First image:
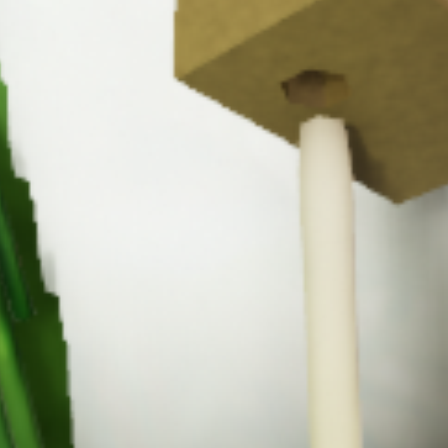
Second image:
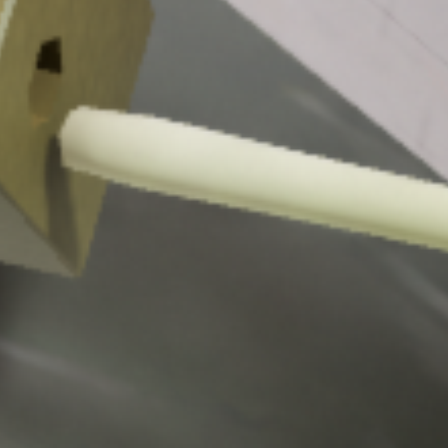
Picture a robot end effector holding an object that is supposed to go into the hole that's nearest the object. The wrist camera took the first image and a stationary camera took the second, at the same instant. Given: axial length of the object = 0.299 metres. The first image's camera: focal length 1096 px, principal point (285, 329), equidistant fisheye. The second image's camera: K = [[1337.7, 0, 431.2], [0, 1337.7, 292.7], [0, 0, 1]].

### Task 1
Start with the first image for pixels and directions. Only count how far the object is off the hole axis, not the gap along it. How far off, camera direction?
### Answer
6 mm too far from the camera.
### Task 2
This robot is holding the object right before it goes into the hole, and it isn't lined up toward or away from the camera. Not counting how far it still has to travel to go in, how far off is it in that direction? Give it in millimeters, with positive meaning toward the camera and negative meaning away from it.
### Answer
-6 mm
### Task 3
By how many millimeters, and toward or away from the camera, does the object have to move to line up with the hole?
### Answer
6 mm toward the camera.
